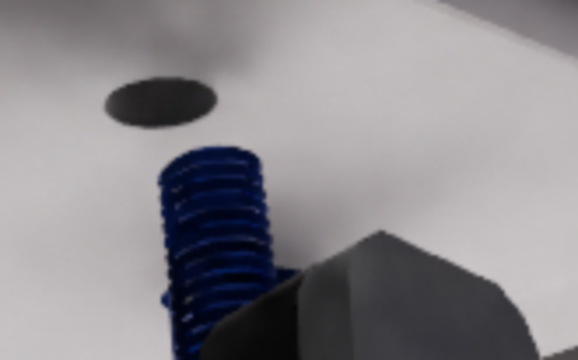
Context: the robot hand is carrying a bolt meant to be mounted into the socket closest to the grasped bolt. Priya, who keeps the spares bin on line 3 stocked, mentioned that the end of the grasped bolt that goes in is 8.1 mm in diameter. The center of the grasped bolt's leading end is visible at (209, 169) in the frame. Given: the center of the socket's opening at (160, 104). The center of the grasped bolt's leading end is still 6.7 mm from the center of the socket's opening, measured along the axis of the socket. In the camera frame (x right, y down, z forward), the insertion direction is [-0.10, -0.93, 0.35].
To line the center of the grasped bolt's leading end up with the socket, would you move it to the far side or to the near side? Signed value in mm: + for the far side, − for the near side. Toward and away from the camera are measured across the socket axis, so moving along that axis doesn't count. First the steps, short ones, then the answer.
Leading end at (209, 169), socket at (160, 104)
Gap along the axis ≈ 6.7 mm
Pushed straight in, it lands at (202, 91)
Its miss has a component of 10.3 px to the near side
Scale that way ≈ 5.57 px/mm
Offset = 10.3 / 5.57 = 1.8 mm
=> +1.8
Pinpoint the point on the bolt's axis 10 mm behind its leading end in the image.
(223, 286)
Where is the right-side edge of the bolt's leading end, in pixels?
(262, 163)
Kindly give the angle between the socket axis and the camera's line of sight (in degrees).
64 degrees
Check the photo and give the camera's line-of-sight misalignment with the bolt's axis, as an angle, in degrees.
61 degrees
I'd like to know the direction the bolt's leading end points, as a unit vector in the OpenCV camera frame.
[-0.12, -0.89, 0.44]
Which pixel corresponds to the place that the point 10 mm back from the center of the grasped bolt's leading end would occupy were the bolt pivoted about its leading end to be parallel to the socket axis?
(221, 291)
